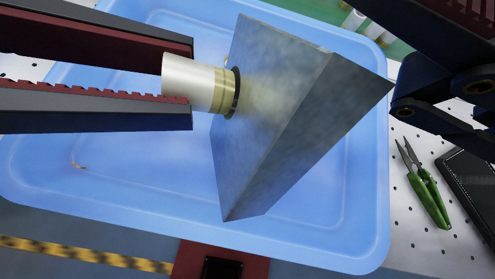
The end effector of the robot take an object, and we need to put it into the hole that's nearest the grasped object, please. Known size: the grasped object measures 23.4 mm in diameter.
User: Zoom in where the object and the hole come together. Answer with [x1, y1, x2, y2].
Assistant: [140, 10, 270, 140]
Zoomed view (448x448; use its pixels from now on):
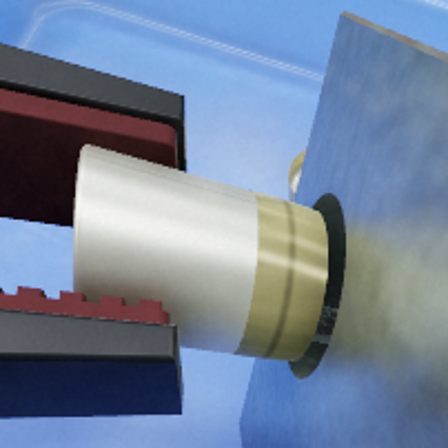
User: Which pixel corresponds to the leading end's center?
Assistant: (300, 288)
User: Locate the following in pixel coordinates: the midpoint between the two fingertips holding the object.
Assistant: (156, 265)
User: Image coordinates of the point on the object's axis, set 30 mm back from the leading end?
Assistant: (81, 243)
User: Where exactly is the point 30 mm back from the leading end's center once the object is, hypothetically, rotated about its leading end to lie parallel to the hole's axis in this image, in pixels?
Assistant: (82, 241)
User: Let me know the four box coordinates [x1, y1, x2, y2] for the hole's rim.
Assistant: [284, 193, 346, 379]
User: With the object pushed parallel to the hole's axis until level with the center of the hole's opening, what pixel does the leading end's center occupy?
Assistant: (307, 289)
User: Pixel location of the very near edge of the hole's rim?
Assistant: (341, 296)
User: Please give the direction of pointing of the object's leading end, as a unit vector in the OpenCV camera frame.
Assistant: [0.89, 0.05, 0.45]
